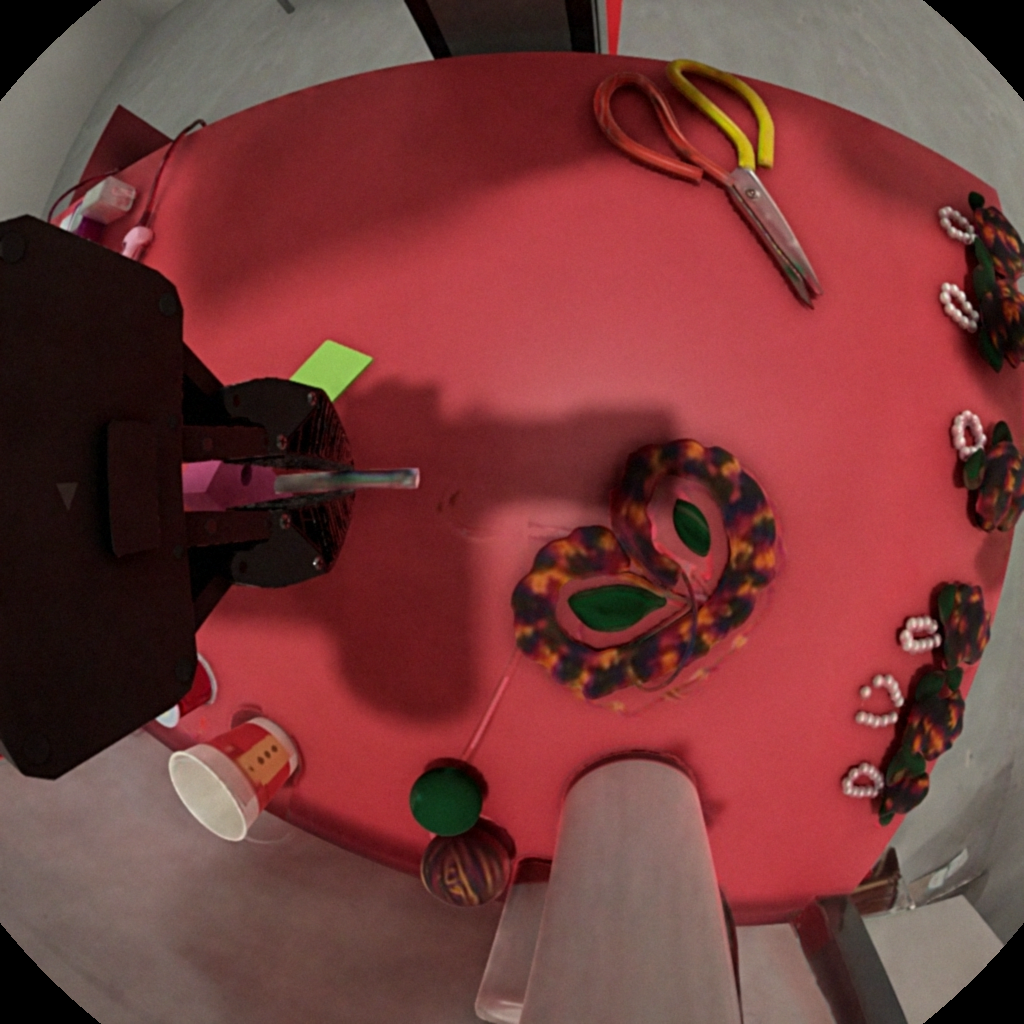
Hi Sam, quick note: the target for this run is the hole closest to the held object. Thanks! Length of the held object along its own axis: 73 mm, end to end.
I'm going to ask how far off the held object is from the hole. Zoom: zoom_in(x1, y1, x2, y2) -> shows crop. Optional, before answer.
zoom_in(200, 400, 340, 540)
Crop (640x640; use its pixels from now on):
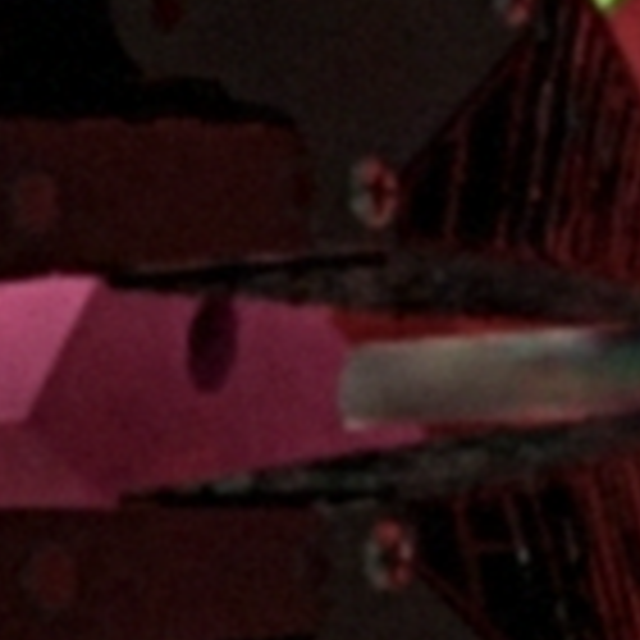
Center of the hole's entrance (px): (213, 341)
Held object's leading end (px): (353, 386)
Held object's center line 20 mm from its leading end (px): (510, 378)
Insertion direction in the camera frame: [-0.98, -0.01, 0.19]
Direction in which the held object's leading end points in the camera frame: [-0.99, 0.02, 0.10]
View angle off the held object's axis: 55°
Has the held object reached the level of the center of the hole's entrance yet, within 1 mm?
No
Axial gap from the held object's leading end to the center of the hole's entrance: 23.1 mm
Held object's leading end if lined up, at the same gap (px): (362, 334)
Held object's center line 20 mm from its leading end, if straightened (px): (500, 382)
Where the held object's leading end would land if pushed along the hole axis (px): (203, 391)
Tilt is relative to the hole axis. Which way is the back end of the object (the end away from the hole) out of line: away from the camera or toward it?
Away from the camera
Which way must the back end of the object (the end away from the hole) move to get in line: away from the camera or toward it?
Toward it
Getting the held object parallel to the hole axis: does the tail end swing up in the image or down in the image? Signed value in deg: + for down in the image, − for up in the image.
+1
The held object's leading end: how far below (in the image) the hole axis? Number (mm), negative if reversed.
+5.5
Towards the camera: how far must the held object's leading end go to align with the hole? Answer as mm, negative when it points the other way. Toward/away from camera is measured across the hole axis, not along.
-1.7
